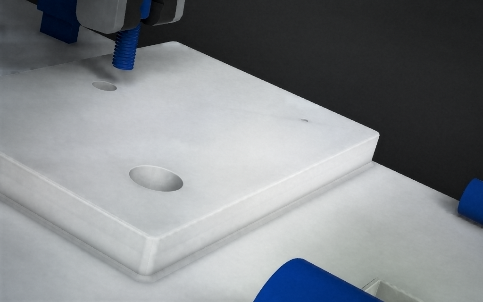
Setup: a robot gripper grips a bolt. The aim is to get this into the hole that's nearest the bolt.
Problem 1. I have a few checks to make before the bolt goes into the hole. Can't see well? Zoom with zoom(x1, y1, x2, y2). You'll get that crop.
zoom(60, 10, 170, 120)
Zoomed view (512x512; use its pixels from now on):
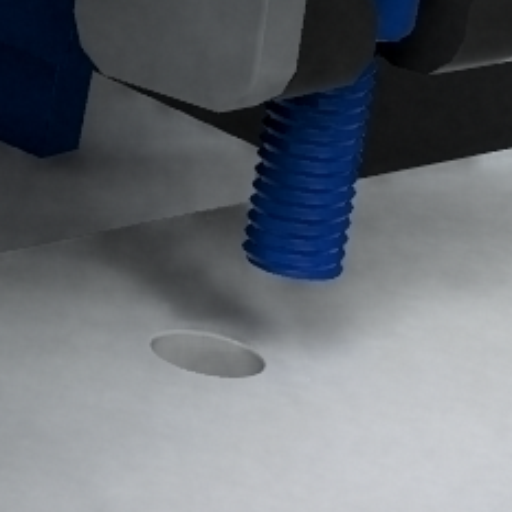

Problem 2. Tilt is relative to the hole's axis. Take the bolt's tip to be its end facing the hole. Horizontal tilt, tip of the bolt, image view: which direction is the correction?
Left

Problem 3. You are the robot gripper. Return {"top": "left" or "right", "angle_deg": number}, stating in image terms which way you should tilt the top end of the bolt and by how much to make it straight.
{"top": "right", "angle_deg": 2.1}

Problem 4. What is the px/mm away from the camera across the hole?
4.4

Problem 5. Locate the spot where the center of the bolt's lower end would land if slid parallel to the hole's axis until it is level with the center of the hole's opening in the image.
(271, 359)

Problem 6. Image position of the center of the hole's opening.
(208, 352)

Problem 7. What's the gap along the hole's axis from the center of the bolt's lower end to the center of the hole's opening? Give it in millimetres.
8 mm

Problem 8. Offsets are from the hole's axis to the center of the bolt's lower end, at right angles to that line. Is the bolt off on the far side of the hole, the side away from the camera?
Yes

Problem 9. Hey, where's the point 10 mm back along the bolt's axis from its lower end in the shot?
(311, 142)

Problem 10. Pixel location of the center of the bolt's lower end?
(291, 262)

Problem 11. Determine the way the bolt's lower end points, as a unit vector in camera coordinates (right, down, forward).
[-0.20, 0.91, 0.36]
